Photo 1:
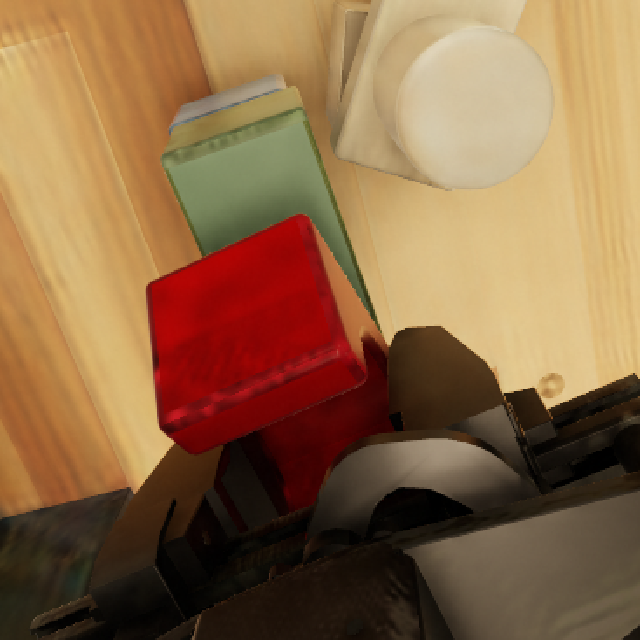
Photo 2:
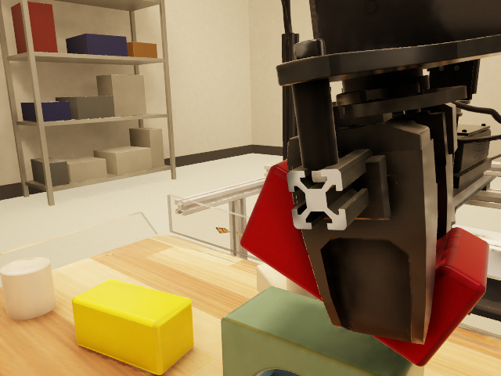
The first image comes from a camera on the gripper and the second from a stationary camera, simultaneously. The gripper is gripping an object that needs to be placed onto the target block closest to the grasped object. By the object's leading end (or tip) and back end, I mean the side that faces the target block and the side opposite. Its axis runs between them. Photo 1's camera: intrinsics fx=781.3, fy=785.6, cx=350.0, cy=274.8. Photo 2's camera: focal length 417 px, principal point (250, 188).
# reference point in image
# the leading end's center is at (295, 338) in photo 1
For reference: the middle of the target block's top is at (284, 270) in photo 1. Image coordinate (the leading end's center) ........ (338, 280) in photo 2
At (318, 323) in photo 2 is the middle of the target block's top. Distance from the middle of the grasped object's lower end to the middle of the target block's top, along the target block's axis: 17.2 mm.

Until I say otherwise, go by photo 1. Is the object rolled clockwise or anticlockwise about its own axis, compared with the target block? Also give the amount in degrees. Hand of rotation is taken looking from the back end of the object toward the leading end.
Anticlockwise, 7°
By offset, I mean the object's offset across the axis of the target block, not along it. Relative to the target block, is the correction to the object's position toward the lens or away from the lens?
Toward the lens
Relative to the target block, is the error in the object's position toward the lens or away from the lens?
Away from the lens
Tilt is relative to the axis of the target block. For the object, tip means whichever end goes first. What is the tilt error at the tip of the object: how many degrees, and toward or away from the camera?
25° toward the camera
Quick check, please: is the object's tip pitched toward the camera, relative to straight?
Yes
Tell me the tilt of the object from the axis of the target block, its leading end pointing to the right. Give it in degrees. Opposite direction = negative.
-7
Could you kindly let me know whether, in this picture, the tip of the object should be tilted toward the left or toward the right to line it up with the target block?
The tip should be tilted toward the right.
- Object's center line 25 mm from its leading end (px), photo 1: (323, 452)
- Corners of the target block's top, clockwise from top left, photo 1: (156, 159), (304, 107), (395, 366), (267, 411)
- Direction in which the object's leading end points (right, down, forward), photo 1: [-0.24, -0.71, 0.66]
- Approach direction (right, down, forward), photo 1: [-0.11, -0.38, 0.92]
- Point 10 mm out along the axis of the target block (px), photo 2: (319, 295)
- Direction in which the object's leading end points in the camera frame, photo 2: [-0.32, 0.83, 0.45]
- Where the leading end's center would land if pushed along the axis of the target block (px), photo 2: (337, 331)
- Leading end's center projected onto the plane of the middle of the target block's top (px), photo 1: (291, 301)
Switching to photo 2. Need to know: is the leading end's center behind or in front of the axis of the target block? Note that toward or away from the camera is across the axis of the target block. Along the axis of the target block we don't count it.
In front
